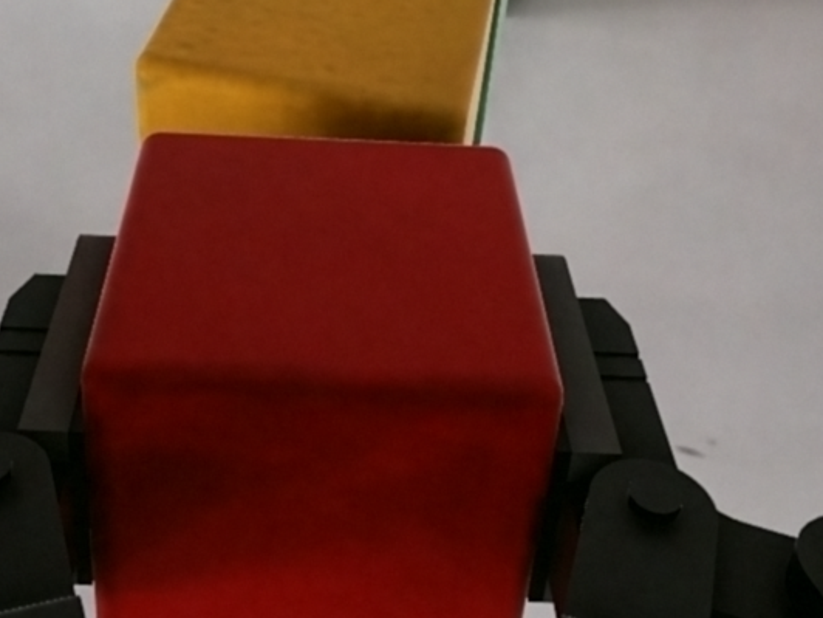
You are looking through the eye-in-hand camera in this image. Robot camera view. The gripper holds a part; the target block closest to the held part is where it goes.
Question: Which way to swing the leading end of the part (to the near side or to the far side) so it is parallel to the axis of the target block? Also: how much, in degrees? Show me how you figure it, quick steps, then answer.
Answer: Leading end at (318, 282)
30 mm back along its center line: (315, 439)
If it were straight, that would be at (263, 462)
The difference has a component of 30.4 px to the near side
At about 5.13 px/mm, that's 30.4 / 5.13 = 5.9 mm
Its rear end leans asin(5.9 / 30) = 11° that way, so its leading end points to the far side
Answer: 11° to the near side
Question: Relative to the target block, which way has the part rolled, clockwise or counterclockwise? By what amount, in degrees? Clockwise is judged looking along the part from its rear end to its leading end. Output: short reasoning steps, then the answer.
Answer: Across its leading end, its midline runs from (148, 274) to (488, 289)
Matched to the target block, that would run from (148, 272) to (487, 292)
So it's rolled about 1° counterclockwise
Answer: 1° counterclockwise
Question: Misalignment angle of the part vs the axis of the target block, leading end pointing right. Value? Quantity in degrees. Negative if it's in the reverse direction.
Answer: -9
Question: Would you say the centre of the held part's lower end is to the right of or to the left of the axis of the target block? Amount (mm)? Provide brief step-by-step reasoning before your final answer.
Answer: Leading end at (318, 282), target block at (289, 216)
Gap along the axis ≈ 14.6 mm
Pushed straight on, it lands at (340, 211)
Its miss has a component of 46.7 px right
Scale that way ≈ 6.84 px/mm
Offset = 46.7 / 6.84 = 6.8 mm
Answer: 6.8 mm right
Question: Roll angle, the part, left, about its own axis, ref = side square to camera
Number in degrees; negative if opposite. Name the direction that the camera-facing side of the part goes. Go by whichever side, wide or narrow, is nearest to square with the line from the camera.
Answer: -2
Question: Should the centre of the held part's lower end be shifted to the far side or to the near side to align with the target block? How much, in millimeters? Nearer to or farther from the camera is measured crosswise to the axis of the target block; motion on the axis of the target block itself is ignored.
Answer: 4.3 mm to the far side
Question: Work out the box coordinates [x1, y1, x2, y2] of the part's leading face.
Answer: [144, 124, 508, 419]
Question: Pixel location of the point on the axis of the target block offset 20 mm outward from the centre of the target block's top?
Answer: (254, 315)
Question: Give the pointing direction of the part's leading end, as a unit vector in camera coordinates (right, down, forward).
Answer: [0.01, -0.49, 0.87]
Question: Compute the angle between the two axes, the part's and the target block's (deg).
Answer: 15
